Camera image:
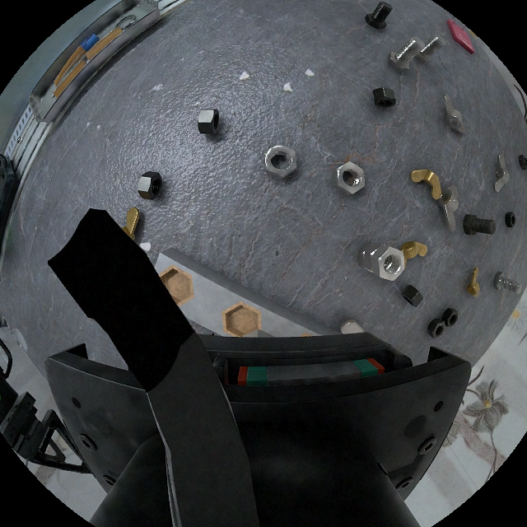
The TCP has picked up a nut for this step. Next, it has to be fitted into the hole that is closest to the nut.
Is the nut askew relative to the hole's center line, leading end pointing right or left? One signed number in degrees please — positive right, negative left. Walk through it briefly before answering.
Leading end at x=258, y=346
10 mm back along its center line: x=258, y=354
If it were straight, that would be at x=258, y=355
The difference has a component of 0.0 px right
At about 1.64 px/mm, that's 0.0 / 1.64 = 0.0 mm
Its tail end leans asin(0.0 / 10) = 0° that way
Answer: 0
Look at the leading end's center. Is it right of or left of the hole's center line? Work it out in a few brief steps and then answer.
Leading end at x=258, y=346, hole at x=241, y=321
Gap along the axis ≈ 30.3 mm
Pushed straight in, it lands at x=259, y=324
Its miss has a component of 17.5 px right
Scale that way ≈ 1.29 px/mm
Offset = 17.5 / 1.29 = 13.6 mm
Answer: right
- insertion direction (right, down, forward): [-0.01, -0.21, 0.98]
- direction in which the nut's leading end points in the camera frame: [-0.01, -0.18, 0.98]
